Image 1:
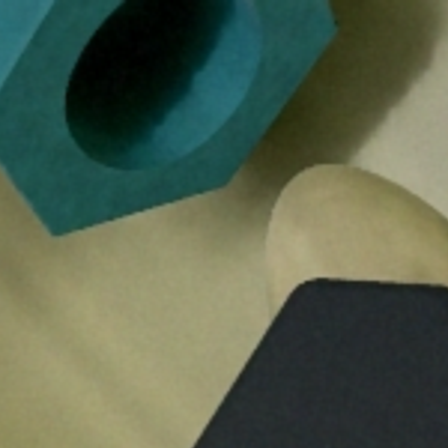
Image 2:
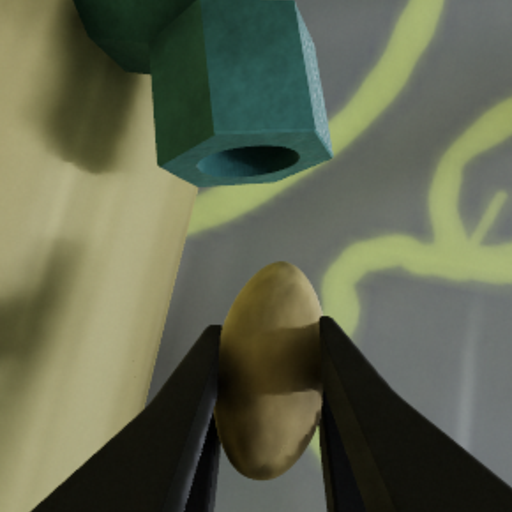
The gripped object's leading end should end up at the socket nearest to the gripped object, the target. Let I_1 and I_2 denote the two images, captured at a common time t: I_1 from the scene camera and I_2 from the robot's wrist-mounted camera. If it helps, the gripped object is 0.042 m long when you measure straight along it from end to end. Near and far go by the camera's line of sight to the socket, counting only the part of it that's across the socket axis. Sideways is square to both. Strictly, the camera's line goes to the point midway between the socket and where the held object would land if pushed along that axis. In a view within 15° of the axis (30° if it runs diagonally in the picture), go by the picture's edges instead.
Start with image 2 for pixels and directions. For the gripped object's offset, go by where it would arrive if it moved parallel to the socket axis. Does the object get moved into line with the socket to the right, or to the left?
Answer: left
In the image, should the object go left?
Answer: Yes
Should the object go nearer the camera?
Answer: Yes
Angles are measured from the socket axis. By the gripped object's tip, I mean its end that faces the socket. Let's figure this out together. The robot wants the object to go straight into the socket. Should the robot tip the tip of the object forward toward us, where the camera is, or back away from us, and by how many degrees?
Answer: Forward toward us, 13 degrees.
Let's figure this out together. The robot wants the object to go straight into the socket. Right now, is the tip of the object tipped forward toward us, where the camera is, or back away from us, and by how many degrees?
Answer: Back away from us, 13 degrees.
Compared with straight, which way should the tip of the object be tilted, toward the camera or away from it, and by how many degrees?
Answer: Toward the camera, 13°
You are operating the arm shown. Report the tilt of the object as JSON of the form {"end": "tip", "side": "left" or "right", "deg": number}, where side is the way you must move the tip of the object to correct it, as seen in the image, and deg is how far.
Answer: {"end": "tip", "side": "left", "deg": 14}
